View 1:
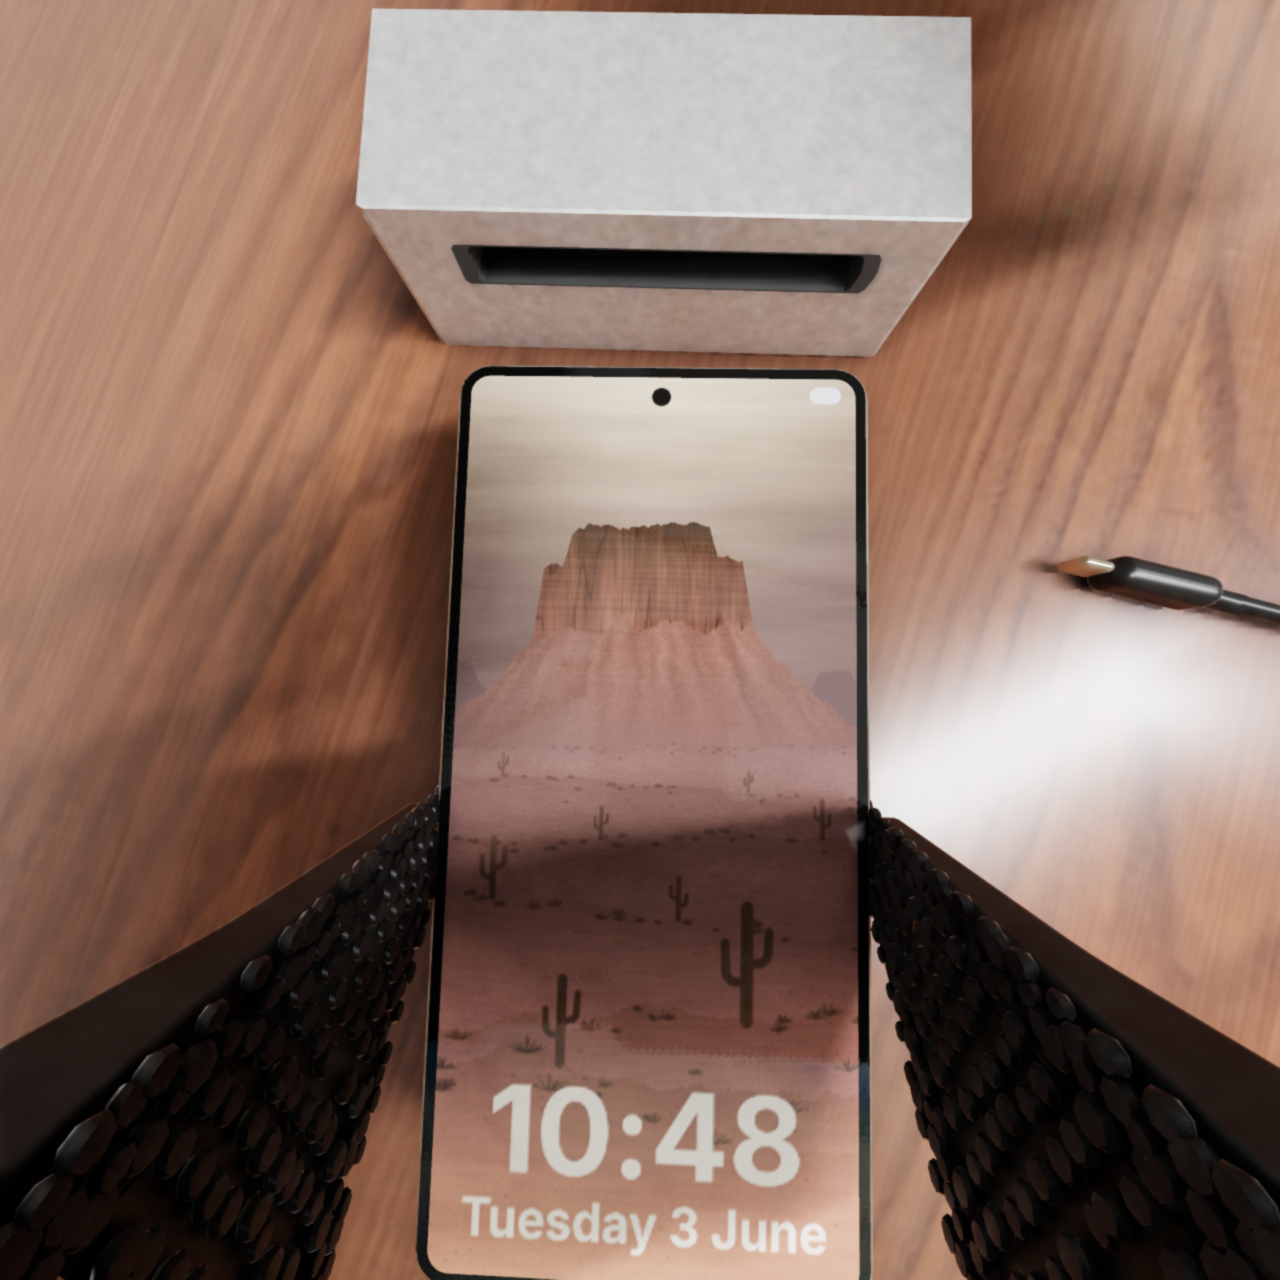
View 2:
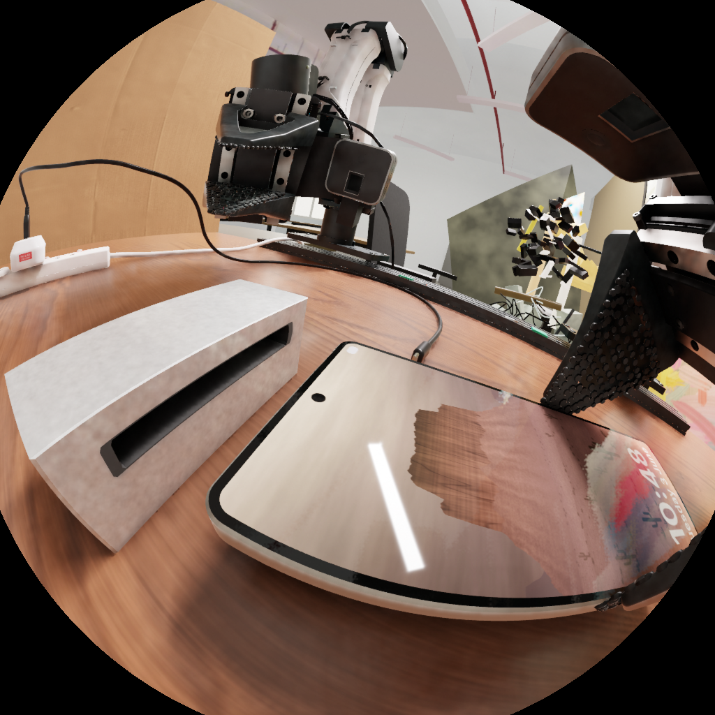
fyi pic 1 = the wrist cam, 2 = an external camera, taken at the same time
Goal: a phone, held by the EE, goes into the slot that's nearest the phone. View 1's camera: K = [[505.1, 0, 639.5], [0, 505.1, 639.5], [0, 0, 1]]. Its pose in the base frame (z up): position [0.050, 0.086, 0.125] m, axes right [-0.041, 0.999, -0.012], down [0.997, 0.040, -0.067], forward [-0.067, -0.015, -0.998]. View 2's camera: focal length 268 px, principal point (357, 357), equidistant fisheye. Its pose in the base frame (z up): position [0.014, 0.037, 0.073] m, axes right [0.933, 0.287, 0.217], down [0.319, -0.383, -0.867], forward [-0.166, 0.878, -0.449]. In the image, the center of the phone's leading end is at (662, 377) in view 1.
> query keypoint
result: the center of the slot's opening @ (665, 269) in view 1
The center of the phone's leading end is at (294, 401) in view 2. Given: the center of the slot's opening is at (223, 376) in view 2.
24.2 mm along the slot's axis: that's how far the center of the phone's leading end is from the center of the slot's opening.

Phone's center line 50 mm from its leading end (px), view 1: (655, 628)
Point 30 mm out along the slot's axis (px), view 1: (659, 411)
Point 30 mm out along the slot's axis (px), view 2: (312, 416)
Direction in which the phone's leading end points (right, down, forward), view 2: [-0.94, -0.31, 0.16]
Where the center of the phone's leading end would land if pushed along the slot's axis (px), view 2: (223, 369)
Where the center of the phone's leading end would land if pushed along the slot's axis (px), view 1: (667, 260)
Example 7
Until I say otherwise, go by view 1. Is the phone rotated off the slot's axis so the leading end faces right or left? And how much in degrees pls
Left, 1 degree
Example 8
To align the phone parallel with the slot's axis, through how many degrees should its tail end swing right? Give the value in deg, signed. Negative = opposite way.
-1
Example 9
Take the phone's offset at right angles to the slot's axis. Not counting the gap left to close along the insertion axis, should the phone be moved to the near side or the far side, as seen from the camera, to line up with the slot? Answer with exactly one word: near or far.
far
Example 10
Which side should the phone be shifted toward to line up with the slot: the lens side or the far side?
the far side
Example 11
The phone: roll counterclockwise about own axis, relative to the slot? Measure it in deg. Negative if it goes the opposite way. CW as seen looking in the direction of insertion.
0
